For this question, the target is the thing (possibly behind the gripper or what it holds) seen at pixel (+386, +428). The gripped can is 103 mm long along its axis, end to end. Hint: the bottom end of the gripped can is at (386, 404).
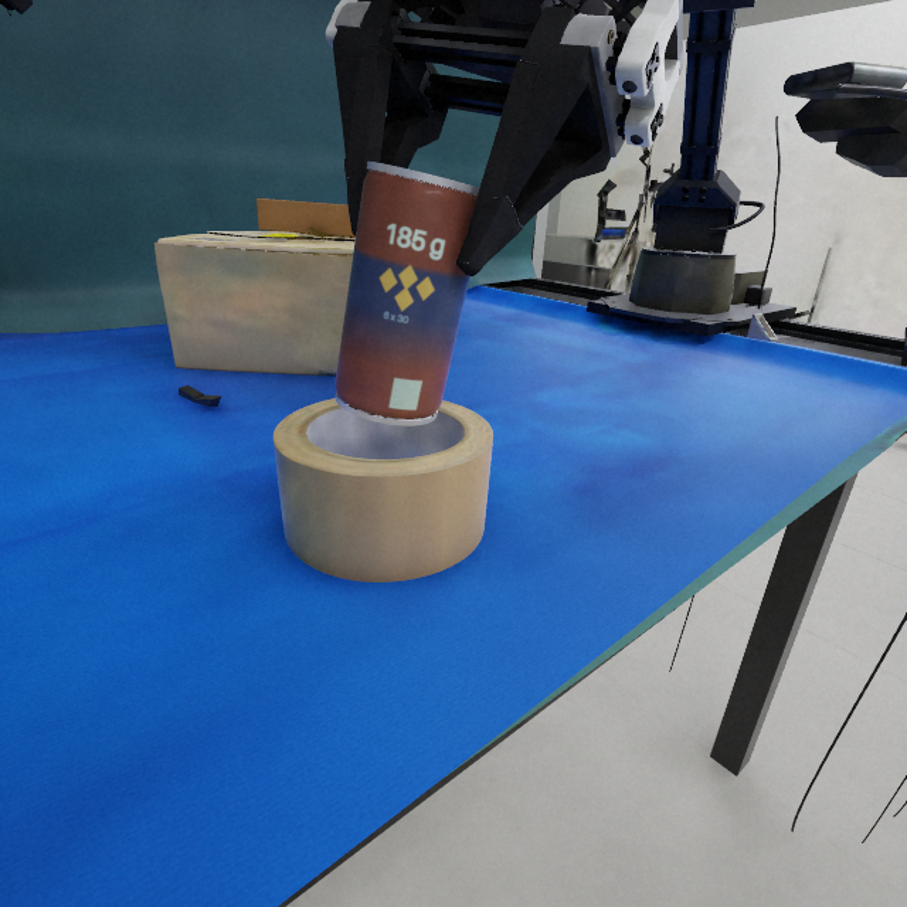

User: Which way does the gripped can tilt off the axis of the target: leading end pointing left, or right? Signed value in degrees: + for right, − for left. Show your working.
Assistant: Leading end at (386, 404)
50 mm back along its center line: (405, 303)
If it were straight, that would be at (386, 300)
The difference has a component of 19.3 px right
At about 2.21 px/mm, that's 19.3 / 2.21 = 8.7 mm
Its top leans asin(8.7 / 50) = 10° that way, so its leading end points left
Final answer: -10

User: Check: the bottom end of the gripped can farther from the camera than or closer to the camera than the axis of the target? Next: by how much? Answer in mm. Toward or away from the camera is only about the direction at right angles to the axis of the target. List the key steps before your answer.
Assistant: Leading end at (386, 404), target at (386, 428)
Gap along the axis ≈ 11.9 mm
Pushed straight in, it lands at (386, 427)
Its miss has a component of 0.9 px farther from the camera
Scale that way ≈ 0.75 px/mm
Offset = 0.9 / 0.75 = 1.2 mm
Final answer: farther, 1.2 mm
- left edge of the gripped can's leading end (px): (334, 396)
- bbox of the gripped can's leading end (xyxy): [335, 386, 436, 425]
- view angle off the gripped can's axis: 70°
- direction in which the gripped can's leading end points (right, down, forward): [-0.22, 0.89, 0.39]
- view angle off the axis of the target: 68°
